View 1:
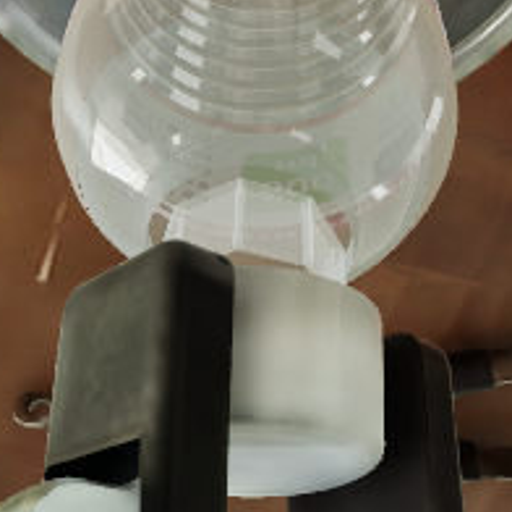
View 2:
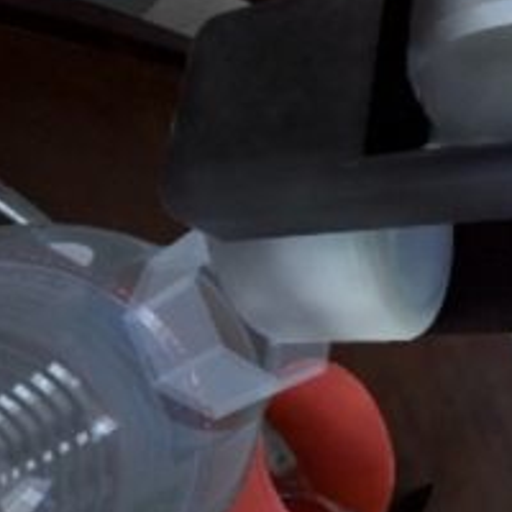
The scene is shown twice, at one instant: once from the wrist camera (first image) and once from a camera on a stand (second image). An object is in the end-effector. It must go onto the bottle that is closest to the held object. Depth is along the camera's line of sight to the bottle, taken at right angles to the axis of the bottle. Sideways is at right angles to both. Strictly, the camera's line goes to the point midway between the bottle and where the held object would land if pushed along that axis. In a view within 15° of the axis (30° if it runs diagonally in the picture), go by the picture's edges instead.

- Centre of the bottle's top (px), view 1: (246, 318)
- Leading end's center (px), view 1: (248, 323)
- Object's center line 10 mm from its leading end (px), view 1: (246, 405)
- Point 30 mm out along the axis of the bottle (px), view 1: (240, 506)
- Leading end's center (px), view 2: (285, 217)
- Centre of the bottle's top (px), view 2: (268, 300)
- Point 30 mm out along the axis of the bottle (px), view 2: (458, 193)
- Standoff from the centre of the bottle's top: 9.3 mm
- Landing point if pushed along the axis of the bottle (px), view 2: (235, 249)
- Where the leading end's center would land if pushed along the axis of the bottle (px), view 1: (249, 271)
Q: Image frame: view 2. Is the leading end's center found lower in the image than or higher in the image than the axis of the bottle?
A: Higher
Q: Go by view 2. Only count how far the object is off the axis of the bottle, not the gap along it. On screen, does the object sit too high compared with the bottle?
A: Yes
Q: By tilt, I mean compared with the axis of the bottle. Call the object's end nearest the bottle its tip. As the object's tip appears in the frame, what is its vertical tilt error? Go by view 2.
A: Tip tilted up
